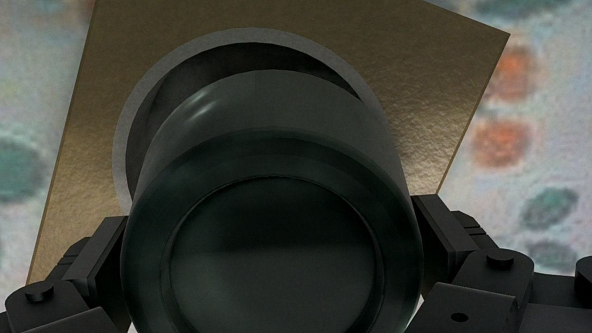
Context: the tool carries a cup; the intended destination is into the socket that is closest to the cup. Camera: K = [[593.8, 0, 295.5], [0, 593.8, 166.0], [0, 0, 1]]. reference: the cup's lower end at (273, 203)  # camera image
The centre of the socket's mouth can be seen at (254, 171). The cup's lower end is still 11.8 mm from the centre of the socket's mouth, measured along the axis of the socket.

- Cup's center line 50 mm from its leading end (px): (273, 283)
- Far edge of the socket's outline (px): (244, 285)
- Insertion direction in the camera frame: [-0.02, -0.31, 0.95]
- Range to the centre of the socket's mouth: 18.3 cm
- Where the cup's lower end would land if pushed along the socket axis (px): (273, 189)
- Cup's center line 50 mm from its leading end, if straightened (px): (269, 289)
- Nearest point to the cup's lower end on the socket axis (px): (252, 184)

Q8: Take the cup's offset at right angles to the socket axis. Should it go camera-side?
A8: Yes.

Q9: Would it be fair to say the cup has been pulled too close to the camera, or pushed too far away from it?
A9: pushed

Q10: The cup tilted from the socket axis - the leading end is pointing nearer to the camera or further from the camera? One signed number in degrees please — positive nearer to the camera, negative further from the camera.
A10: -2

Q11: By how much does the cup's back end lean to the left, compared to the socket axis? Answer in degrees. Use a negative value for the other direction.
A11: -1
